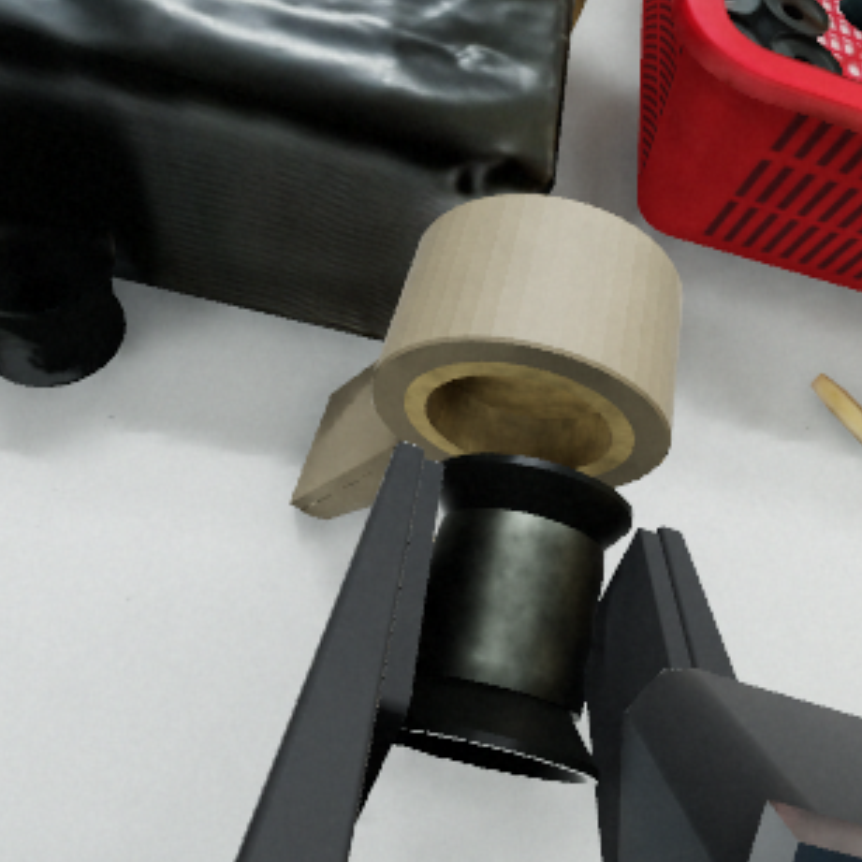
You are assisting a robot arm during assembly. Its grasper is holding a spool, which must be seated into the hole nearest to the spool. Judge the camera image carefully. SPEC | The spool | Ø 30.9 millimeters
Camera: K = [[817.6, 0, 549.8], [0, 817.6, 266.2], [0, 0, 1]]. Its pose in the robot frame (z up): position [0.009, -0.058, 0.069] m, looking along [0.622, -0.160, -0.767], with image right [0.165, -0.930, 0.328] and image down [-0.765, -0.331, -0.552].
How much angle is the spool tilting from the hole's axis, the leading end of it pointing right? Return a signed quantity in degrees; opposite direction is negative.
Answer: 1.0

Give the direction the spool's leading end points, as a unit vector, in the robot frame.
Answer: [1.00, -0.01, 0.05]

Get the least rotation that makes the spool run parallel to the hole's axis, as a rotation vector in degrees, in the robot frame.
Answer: [0, 3, 0]

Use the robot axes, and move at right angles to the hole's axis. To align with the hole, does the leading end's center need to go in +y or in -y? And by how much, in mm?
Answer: 3.0 mm +y

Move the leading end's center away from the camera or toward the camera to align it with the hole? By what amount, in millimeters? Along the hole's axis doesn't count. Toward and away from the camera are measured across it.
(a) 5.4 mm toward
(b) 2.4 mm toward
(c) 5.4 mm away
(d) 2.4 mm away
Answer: c

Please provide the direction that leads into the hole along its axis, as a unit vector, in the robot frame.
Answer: [1.00, 0.00, 0.00]

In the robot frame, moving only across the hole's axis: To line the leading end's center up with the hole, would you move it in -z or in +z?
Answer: -z

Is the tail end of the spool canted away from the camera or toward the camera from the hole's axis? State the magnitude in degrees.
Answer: 2.6 deg away

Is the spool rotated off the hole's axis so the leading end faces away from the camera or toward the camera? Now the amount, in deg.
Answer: 2.6 deg toward
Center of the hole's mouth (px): (517, 426)
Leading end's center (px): (531, 499)
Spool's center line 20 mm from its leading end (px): (501, 639)
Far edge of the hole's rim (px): (510, 466)
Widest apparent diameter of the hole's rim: 191 px
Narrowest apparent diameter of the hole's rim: 89 px
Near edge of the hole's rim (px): (526, 378)
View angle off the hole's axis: 62.8 deg
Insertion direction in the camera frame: [0.17, -0.77, 0.62]
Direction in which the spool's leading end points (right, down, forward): [0.19, -0.79, 0.59]
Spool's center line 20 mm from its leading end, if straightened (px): (504, 638)
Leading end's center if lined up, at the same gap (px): (500, 506)
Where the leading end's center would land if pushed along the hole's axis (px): (546, 417)
